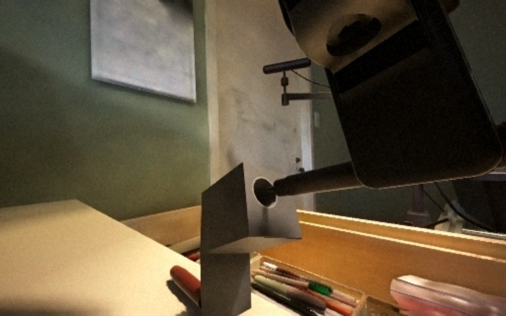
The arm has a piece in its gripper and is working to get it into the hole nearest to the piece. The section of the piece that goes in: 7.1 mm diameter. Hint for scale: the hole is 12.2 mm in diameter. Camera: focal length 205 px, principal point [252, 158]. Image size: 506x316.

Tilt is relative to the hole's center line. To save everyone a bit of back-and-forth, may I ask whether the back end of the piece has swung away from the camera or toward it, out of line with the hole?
Toward
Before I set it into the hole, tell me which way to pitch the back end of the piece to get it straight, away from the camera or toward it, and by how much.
Away from the camera by 10°
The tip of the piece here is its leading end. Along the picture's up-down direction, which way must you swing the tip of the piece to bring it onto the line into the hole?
Downward
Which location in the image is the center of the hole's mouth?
[265, 192]
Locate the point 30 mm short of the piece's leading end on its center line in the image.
[336, 177]
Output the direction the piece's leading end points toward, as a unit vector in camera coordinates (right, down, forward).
[-0.58, 0.24, 0.78]
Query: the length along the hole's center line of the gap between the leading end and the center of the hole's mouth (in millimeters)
1.7 mm
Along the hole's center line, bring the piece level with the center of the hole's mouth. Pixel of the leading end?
[265, 191]
